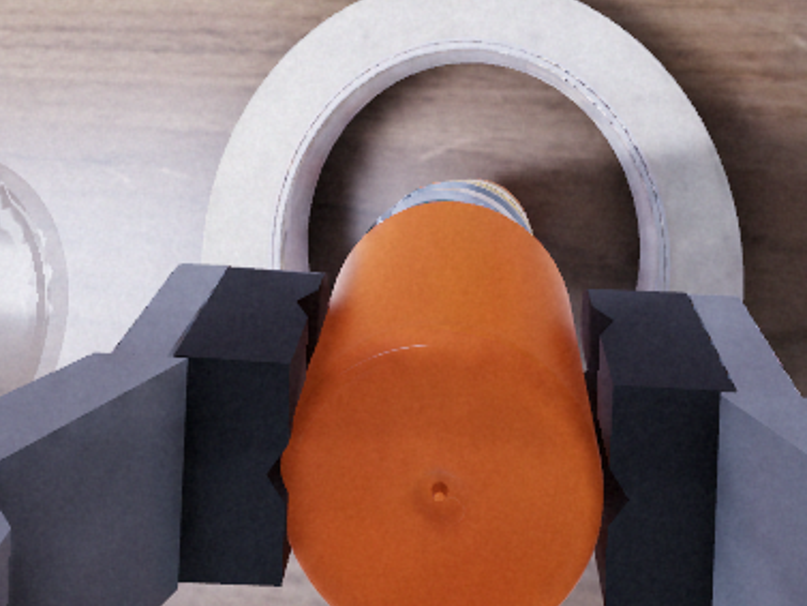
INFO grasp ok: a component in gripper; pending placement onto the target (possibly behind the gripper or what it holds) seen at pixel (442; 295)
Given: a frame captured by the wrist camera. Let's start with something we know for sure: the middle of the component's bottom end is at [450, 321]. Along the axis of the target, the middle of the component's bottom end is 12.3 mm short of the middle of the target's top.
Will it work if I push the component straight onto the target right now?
No. Swing the component's back end 22 degrees toward the top of the picture, pivoting on its leading end. Shift the component 1.9 mm to the left and 0.9 mm toward the top of the picture. Then push it straight on.
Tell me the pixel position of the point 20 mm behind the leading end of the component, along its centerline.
[441, 458]
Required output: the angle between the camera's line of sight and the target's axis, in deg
8 degrees
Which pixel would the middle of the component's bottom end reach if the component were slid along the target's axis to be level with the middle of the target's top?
[457, 304]
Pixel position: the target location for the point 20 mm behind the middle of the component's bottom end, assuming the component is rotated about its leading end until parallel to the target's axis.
[433, 360]
